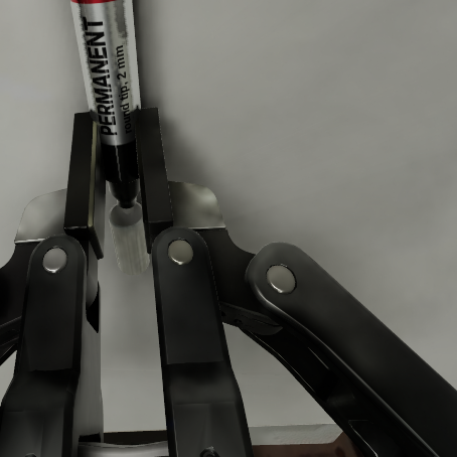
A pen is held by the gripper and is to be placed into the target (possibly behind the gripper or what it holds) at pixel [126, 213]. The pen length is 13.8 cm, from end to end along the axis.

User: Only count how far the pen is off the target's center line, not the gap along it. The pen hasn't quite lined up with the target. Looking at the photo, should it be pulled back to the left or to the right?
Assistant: It should be pulled back to the left.
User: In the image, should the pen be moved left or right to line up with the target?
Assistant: Left
